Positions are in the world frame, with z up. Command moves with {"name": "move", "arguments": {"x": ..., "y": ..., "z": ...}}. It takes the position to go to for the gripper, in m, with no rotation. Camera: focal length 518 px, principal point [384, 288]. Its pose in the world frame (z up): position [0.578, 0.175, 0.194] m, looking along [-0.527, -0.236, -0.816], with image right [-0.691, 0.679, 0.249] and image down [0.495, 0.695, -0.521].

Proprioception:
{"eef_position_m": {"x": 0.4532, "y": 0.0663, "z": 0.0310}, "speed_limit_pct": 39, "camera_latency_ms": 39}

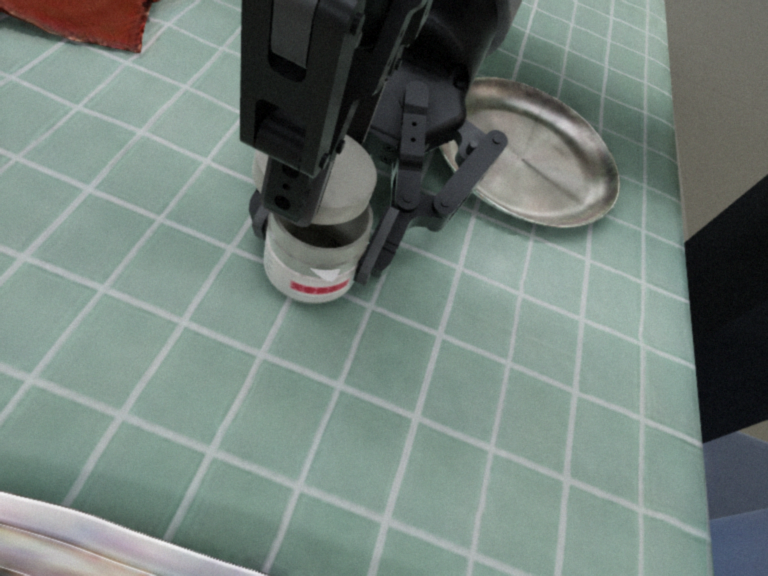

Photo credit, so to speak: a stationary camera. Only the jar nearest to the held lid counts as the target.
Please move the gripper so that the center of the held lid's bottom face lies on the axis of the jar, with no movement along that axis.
{"name": "move", "arguments": {"x": 0.4545, "y": 0.0772, "z": 0.0310}}
